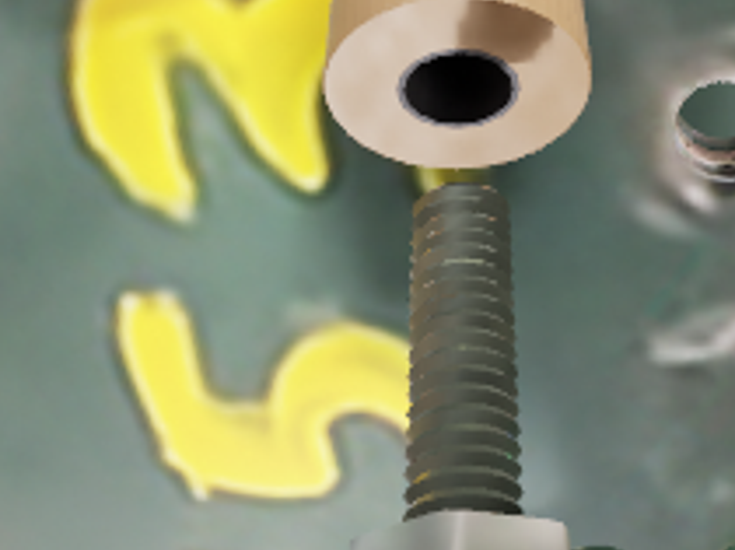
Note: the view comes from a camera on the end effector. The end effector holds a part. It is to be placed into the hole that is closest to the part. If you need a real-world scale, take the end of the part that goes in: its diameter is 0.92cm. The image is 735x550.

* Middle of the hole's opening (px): (458,90)
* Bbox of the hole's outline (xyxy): [403, 53, 513, 124]
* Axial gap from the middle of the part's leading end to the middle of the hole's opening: 12 mm
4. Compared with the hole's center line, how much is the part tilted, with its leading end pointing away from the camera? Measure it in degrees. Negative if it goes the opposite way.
-1
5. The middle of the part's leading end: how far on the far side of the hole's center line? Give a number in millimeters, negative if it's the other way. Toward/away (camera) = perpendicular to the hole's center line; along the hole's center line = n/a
3
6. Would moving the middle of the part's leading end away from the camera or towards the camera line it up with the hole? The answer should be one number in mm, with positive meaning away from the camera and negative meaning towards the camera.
-3
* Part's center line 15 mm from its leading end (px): (462,357)
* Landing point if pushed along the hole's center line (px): (459,110)
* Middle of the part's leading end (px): (461,205)
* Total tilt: 1°
